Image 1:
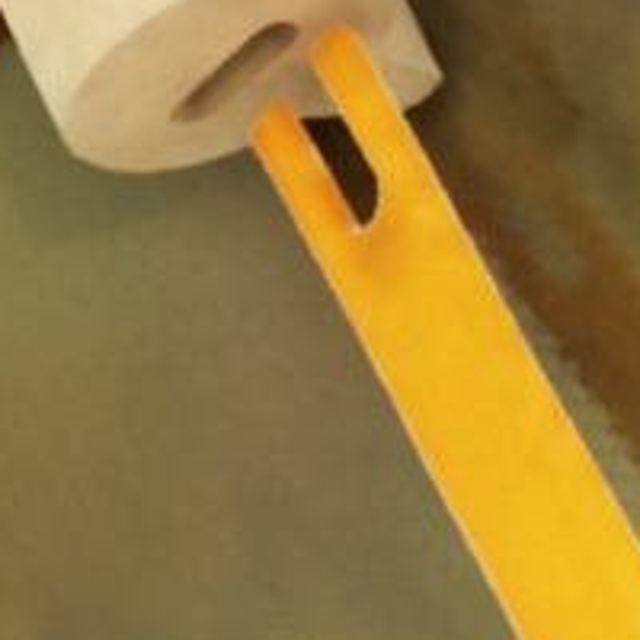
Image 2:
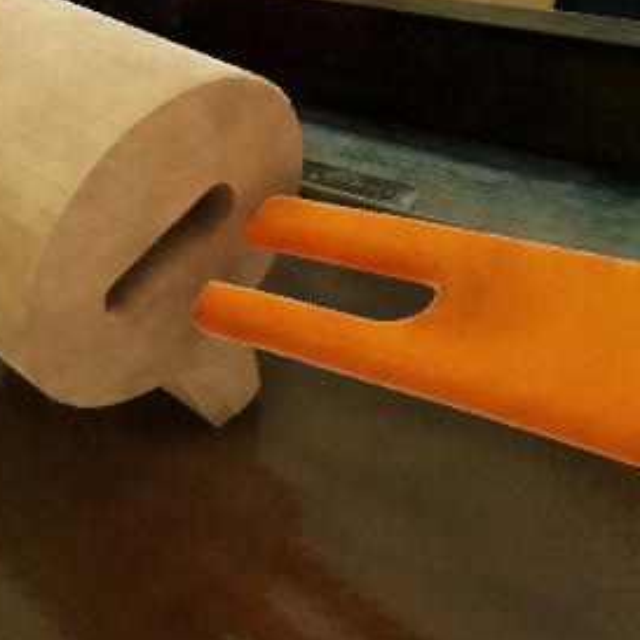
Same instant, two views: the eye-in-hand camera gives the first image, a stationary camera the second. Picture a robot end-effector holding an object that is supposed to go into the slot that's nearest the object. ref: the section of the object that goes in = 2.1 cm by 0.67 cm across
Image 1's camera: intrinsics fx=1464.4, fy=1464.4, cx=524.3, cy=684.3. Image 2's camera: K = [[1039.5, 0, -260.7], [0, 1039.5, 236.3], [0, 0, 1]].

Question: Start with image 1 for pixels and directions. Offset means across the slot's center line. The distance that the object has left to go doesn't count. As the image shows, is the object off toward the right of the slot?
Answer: Yes
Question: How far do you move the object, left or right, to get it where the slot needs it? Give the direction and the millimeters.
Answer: 7.3 mm left
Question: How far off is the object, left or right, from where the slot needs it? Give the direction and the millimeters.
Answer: 7.3 mm right
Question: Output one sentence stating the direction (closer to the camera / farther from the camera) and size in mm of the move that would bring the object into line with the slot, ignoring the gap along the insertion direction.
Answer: Move it 1.8 mm closer to the camera.
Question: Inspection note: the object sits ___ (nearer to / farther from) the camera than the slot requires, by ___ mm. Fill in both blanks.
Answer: Farther from, 1.8 mm
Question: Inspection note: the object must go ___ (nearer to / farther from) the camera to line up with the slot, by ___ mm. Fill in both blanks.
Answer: Nearer to, 1.8 mm
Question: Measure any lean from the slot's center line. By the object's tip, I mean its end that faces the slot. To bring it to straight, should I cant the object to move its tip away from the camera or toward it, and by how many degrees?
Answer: Tip toward the camera, 15.4°
